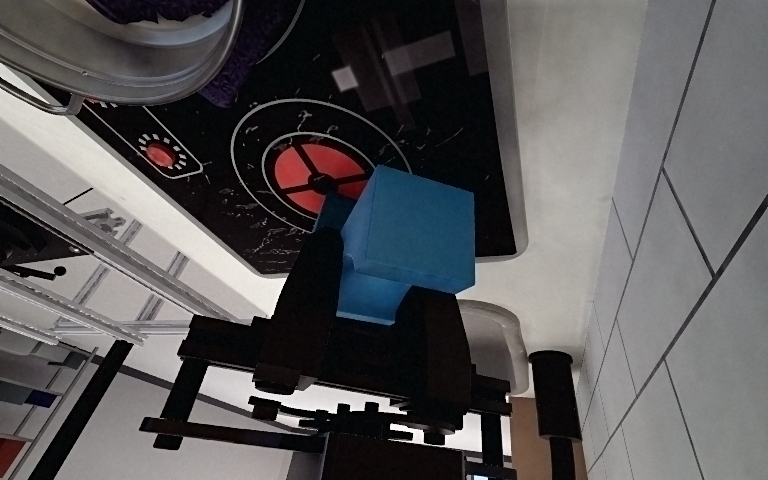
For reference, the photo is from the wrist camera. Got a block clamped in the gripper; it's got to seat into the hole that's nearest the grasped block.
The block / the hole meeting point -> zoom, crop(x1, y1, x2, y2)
crop(210, 140, 490, 420)
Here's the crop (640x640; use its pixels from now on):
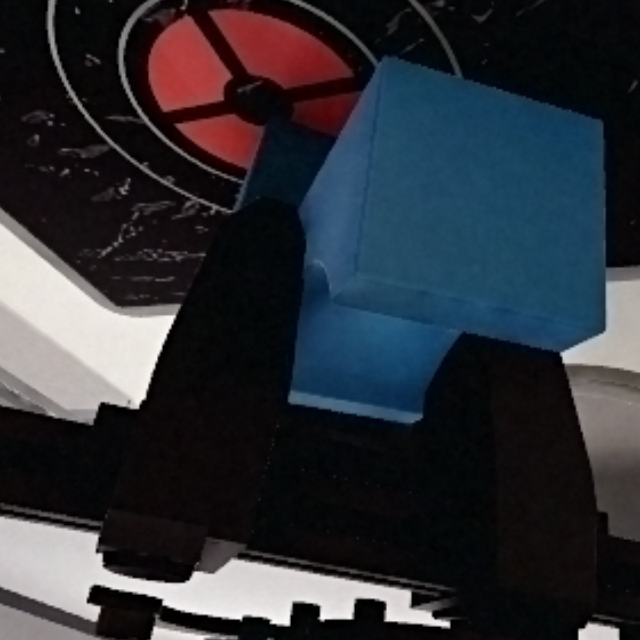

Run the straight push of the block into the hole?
Not yet. Tilt the block's back end 8.7° toward the top of the picture, pivoting on its leading end. Roll it 5.2° clockwise, as seen from its back end. Then slide it straight in.

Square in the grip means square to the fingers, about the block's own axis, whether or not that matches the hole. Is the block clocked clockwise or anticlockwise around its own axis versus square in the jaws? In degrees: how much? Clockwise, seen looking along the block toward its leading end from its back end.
anticlockwise, 3.2°

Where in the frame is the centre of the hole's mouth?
[336, 342]

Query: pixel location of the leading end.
[342, 334]

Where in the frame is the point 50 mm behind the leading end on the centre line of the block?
[451, 229]

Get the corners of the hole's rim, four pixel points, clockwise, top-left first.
[268, 242], [429, 293], [409, 450], [224, 400]

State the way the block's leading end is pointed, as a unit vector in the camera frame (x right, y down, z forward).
[-0.33, 0.38, 0.86]

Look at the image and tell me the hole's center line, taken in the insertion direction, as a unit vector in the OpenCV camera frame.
[-0.36, 0.51, 0.78]

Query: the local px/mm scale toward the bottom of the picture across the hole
4.9

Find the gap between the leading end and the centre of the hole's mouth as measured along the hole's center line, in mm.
7.4 mm

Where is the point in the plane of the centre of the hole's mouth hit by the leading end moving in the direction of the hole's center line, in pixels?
[330, 350]

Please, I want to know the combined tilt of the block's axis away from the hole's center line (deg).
8.8°
